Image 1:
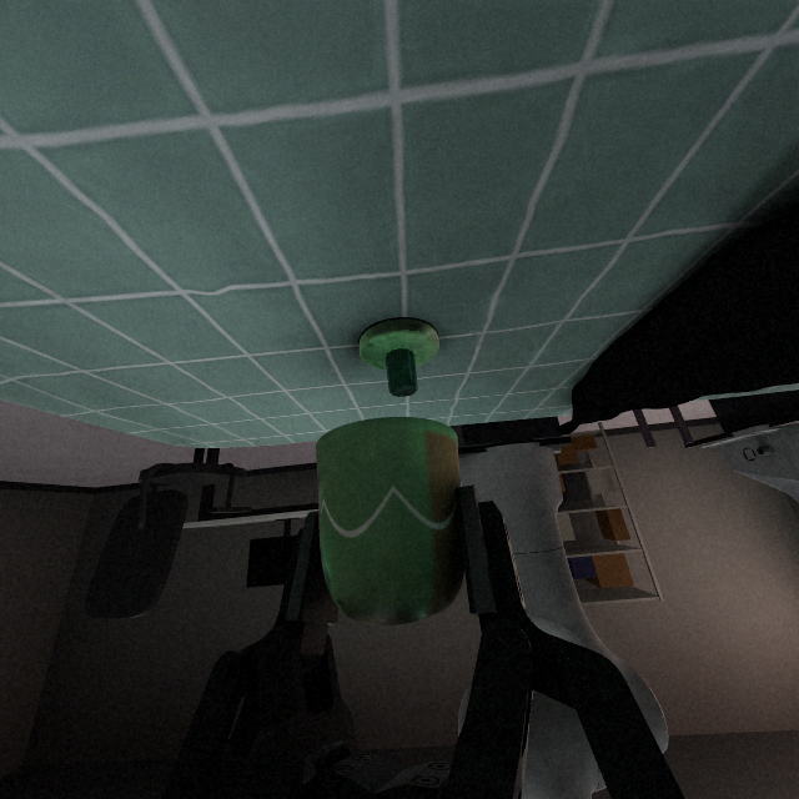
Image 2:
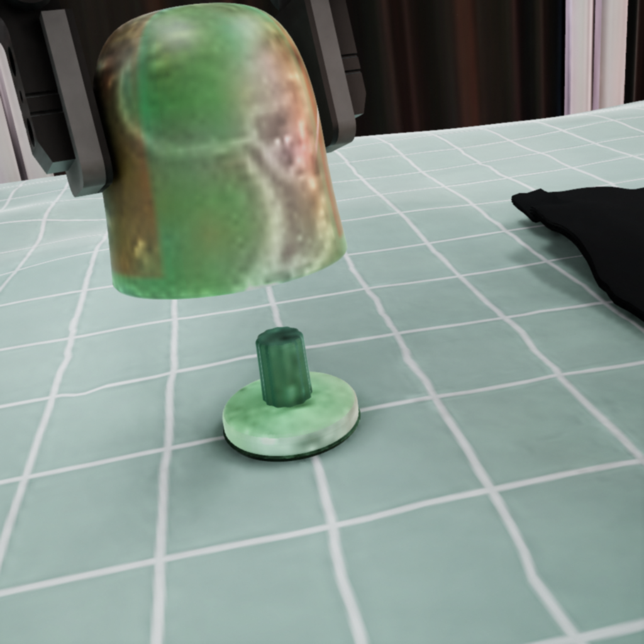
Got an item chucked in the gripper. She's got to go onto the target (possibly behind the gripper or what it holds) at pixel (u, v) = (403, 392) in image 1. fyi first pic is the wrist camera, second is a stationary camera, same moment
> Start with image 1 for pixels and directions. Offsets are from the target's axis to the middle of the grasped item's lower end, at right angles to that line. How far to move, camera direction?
2.6 mm toward the camera.

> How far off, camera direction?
2.6 mm too far from the camera.

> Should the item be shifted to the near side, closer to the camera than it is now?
Yes

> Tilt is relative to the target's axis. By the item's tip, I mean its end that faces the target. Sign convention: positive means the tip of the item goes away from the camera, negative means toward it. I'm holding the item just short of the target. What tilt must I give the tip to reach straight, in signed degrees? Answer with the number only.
-6

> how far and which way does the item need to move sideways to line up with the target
9.3 mm right

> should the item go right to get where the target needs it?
yes

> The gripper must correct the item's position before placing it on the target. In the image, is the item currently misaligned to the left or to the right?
To the left
